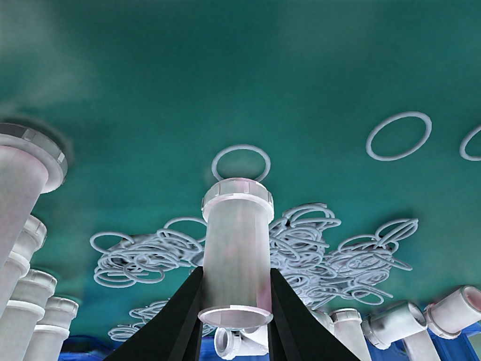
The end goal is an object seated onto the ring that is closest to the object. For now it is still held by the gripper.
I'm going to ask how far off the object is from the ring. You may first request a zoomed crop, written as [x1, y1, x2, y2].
[110, 110, 360, 360]
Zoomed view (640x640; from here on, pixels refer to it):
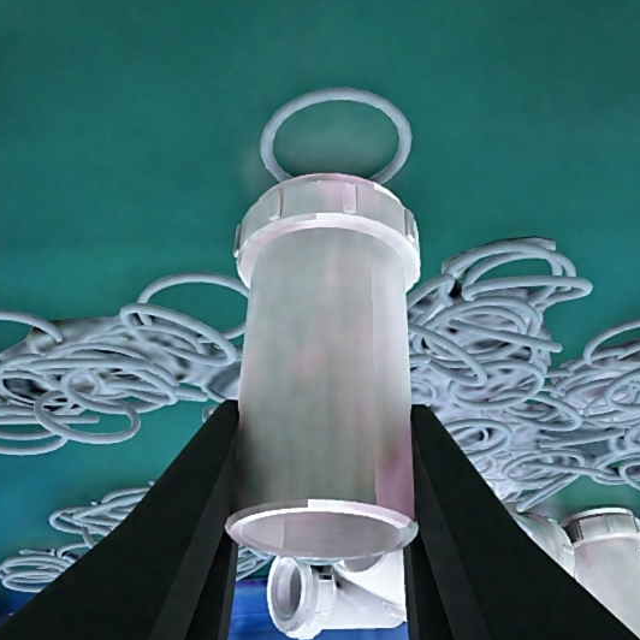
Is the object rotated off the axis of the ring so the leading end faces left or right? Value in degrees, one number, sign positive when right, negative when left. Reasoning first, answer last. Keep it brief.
Leading end at (329, 221)
50 mm back along its center line: (321, 533)
If it were straight, that would be at (353, 529)
The difference has a component of 33.1 px left
At about 7.87 px/mm, that's 33.1 / 7.87 = 4.2 mm
Its rear end leans asin(4.2 / 50) = 5° that way, so its leading end points right
Answer: 5
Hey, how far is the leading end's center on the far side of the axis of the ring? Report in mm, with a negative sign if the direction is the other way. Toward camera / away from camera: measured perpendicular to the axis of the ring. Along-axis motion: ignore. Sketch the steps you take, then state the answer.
Leading end at (329, 221), ring at (336, 149)
Gap along the axis ≈ 2.8 mm
Pushed straight on, it lands at (328, 208)
Its miss has a component of 57.7 px farther from the camera
Scale that way ≈ 4.0 px/mm
Offset = 57.7 / 4.0 = 14.4 mm
Answer: 14.4
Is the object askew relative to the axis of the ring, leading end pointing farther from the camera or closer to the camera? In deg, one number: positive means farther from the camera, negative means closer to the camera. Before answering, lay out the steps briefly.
If it were straight, the object would be seen about 51° from end-on
It's seen about 53° from end-on
Its rear end leans 53 - 51 = 2° farther from the camera, so its leading end points closer to the camera
Answer: -2
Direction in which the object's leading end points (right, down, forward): [0.02, -0.76, 0.65]
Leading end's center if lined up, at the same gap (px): (337, 162)
